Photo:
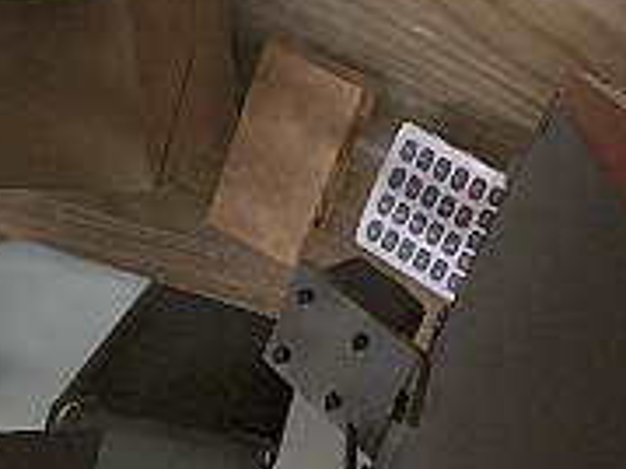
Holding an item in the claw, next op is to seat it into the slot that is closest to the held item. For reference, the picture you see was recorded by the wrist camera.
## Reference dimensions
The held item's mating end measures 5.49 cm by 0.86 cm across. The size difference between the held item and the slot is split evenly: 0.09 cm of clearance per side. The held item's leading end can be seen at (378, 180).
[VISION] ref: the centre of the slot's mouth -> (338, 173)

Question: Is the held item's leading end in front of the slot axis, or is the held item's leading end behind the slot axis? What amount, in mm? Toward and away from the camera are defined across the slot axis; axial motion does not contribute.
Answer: Can't tell exactly from this view: somewhere between 27.0 mm in front and 4.0 mm in front. I'd look again from closer, or from another side.
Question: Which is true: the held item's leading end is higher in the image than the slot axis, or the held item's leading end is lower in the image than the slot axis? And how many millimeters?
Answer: higher, 5.2 mm
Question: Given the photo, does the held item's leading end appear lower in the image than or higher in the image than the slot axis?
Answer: higher
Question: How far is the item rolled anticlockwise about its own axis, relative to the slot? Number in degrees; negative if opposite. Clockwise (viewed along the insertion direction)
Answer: -1.4
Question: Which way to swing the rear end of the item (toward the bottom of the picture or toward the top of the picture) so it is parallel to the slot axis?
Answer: up
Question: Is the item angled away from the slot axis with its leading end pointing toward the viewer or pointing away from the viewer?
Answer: away
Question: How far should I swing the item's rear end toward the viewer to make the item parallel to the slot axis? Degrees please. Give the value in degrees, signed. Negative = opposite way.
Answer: -9.3
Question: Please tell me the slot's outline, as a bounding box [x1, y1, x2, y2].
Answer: [314, 116, 363, 229]
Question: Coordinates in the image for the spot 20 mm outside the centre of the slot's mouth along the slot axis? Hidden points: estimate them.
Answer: (378, 194)
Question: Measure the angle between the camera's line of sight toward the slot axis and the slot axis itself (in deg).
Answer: 74.1°
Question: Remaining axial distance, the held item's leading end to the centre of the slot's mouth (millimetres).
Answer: 20.4 mm
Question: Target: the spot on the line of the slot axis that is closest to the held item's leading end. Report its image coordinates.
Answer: (379, 194)
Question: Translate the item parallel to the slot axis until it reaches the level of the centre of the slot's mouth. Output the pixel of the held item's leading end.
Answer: (334, 157)
